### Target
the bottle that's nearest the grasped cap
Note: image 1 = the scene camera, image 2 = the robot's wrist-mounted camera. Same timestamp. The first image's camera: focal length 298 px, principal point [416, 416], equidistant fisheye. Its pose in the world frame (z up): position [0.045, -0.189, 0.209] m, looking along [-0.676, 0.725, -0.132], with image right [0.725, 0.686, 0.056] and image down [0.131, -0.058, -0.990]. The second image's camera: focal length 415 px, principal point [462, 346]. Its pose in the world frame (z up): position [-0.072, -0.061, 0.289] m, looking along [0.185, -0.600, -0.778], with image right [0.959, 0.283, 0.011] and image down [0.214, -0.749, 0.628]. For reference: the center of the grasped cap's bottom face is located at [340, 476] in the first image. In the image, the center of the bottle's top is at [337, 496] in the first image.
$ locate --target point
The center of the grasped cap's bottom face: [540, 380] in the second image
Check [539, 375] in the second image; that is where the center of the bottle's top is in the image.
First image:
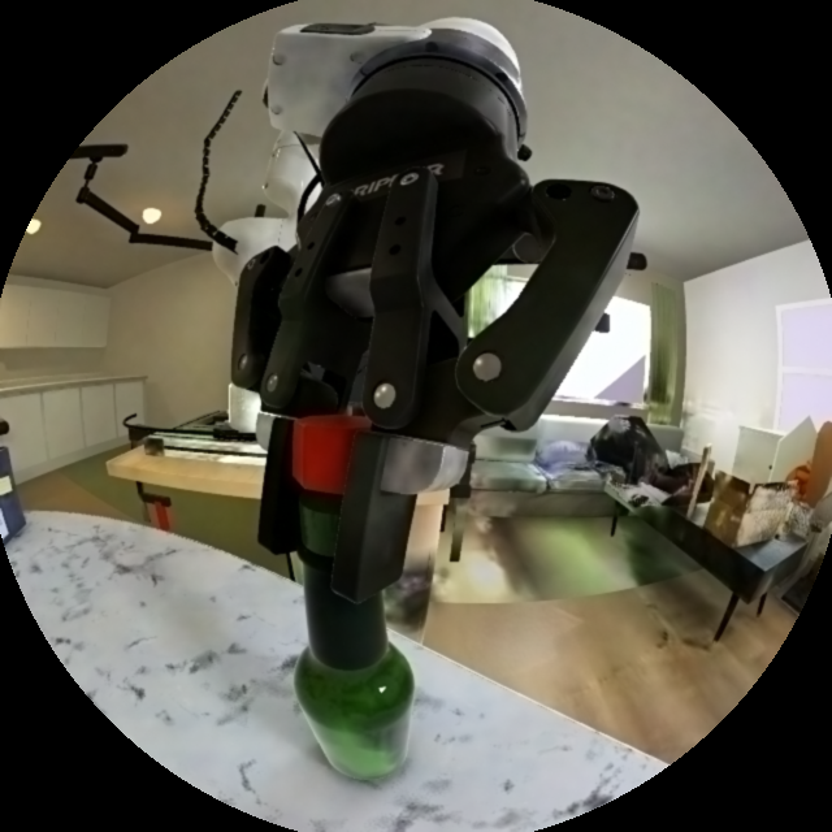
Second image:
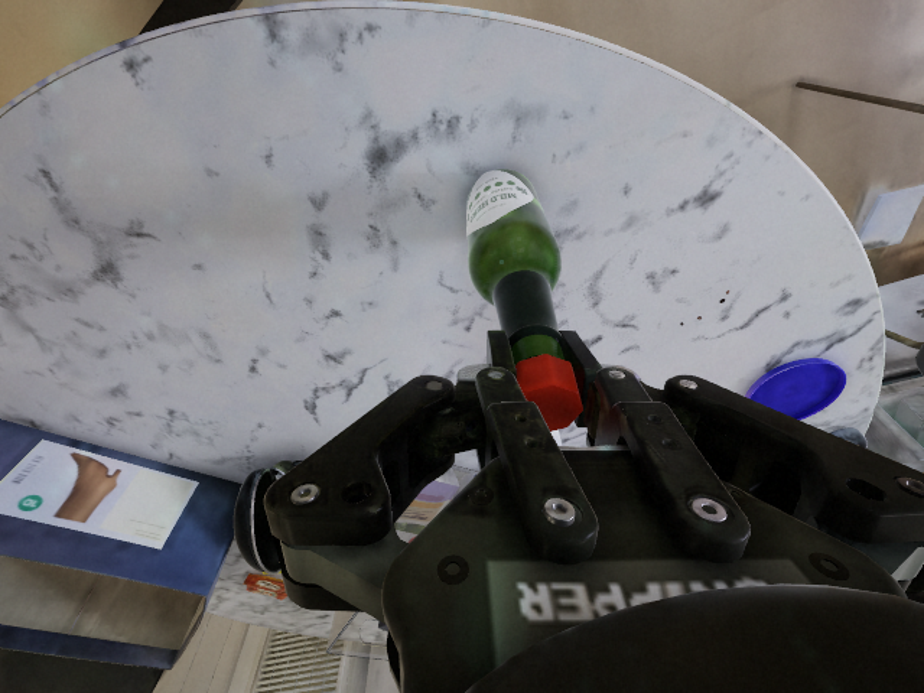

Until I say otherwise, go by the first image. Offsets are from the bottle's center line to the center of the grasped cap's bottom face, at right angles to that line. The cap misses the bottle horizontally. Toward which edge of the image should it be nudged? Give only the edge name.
left
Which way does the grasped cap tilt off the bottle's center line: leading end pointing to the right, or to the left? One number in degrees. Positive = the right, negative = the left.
-0.3
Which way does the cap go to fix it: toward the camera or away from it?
Toward the camera, 2.0 mm.
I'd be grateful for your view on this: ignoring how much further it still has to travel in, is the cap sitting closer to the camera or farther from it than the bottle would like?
farther
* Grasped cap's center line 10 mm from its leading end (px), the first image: [341, 438]
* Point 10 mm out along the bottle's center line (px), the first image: [337, 459]
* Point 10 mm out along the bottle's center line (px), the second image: [544, 395]
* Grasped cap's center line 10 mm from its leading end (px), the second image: [545, 401]
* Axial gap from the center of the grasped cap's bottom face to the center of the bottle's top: 4.8 mm
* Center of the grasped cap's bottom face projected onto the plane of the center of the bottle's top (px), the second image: [538, 371]
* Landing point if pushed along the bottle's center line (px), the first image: [341, 493]
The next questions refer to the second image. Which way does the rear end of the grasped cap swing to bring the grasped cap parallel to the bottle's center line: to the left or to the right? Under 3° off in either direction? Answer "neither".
neither
